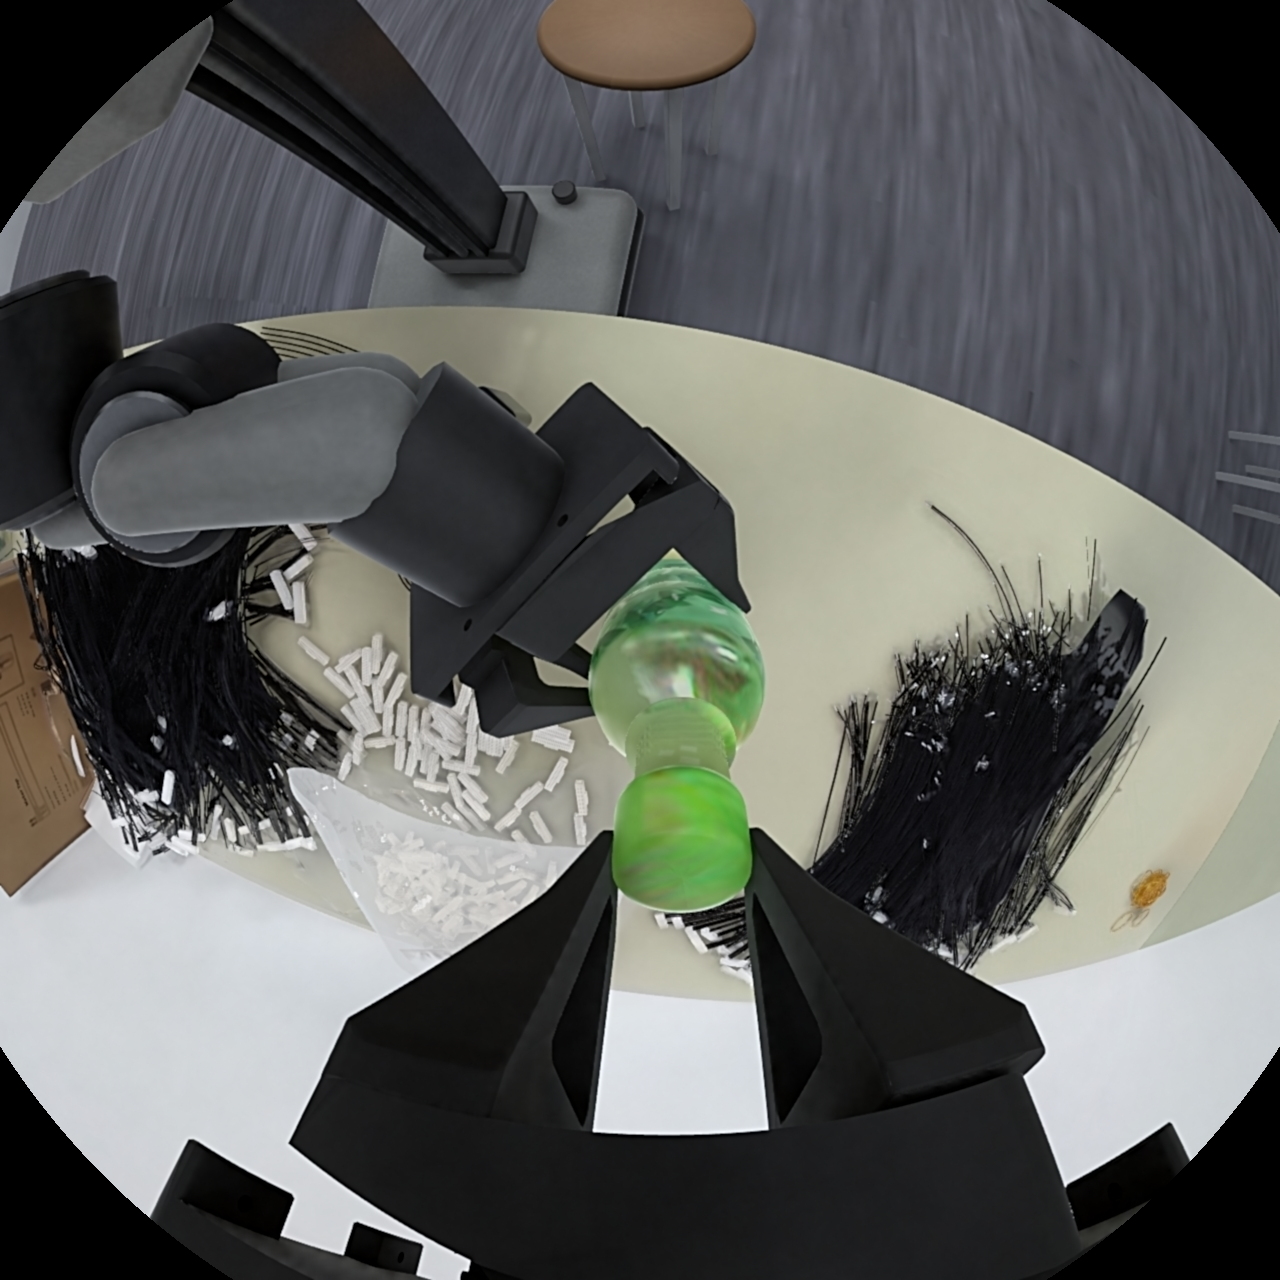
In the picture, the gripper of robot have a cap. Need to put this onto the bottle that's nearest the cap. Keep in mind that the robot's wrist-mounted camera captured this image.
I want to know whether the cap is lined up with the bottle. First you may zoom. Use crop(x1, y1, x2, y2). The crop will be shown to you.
crop(570, 670, 800, 900)
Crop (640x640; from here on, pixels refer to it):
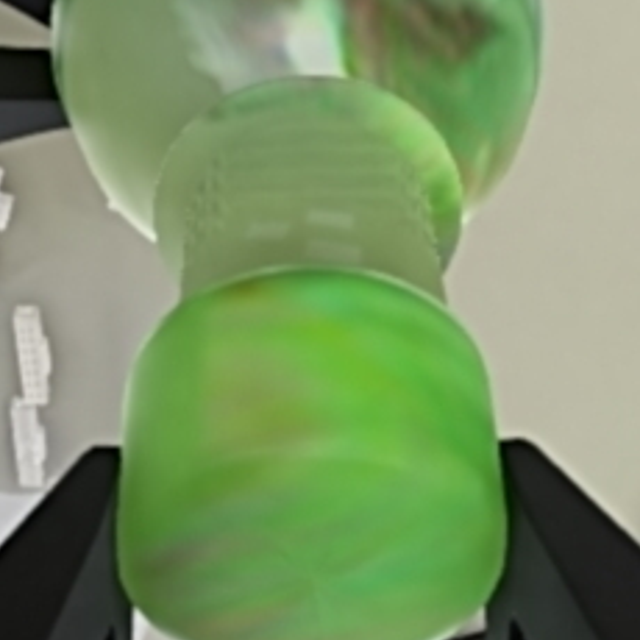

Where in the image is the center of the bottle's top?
(313,319)

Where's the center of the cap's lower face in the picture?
(307,395)

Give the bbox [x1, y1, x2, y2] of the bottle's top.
[178, 205, 447, 422]

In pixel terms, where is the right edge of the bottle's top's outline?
(449,314)

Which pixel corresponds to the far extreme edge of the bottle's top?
(315,423)

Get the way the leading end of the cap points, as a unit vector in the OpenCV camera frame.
[0.04, -0.46, 0.89]

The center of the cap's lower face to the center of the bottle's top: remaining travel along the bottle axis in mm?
11.2 mm

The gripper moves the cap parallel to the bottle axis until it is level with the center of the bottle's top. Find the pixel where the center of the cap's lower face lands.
(305,318)

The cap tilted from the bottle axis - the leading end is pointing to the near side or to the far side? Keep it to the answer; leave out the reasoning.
Near side

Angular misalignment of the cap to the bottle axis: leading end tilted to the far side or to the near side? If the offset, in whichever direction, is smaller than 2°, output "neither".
Near side

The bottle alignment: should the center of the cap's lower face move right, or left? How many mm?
Right, 0.6 mm

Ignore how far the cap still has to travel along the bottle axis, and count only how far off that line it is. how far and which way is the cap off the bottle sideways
0.6 mm left

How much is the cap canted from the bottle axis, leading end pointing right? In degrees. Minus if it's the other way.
-0.3
